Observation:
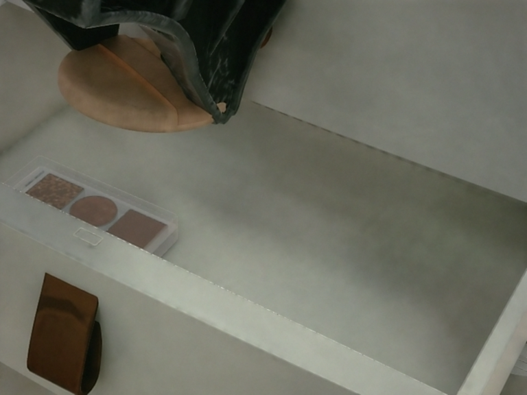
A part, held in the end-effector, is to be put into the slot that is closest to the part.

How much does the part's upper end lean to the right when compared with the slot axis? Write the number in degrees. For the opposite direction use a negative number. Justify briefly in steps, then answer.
Lower end at (143, 94)
10 mm back along its center line: (146, 67)
If it were straight, that would be at (142, 69)
The difference has a component of 3.9 px to the right
At about 3.02 px/mm, that's 3.9 / 3.02 = 1.3 mm
Its upper end leans asin(1.3 / 10) = 7° that way, so its lower end points to the left
So: 7
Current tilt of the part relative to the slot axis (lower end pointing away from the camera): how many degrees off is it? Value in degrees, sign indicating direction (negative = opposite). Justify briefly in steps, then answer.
Lower end at (143, 94)
10 mm back along its center line: (146, 67)
If it were straight, that would be at (142, 69)
The difference has a component of 2.3 px further from the camera
At about 1.65 px/mm, that's 2.3 / 1.65 = 1.4 mm
Its upper end leans asin(1.4 / 10) = 8° that way, so its lower end points nearer to the camera
So: -8
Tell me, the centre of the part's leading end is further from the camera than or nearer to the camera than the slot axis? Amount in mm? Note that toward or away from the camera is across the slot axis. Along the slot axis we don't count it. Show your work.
Lower end at (143, 94), slot at (179, 157)
Gap along the axis ≈ 11.8 mm
Pushed straight in, it lands at (144, 122)
Its miss has a component of 35.3 px further from the camera
Scale that way ≈ 1.78 px/mm
Offset = 35.3 / 1.78 = 19.8 mm
So: 19.8 mm further
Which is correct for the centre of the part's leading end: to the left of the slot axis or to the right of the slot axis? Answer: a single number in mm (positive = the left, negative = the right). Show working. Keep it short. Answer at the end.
Lower end at (143, 94), slot at (179, 157)
Gap along the axis ≈ 11.8 mm
Pushed straight in, it lands at (144, 122)
Its miss has a component of 33.9 px to the left
Scale that way ≈ 2.96 px/mm
Offset = 33.9 / 2.96 = 11.5 mm
So: 11.5
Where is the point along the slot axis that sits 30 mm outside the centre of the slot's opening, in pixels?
(178, 81)
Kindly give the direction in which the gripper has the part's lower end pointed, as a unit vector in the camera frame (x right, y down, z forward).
[-0.17, 0.83, 0.52]
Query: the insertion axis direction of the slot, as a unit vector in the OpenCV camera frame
[-0.05, 0.76, 0.65]
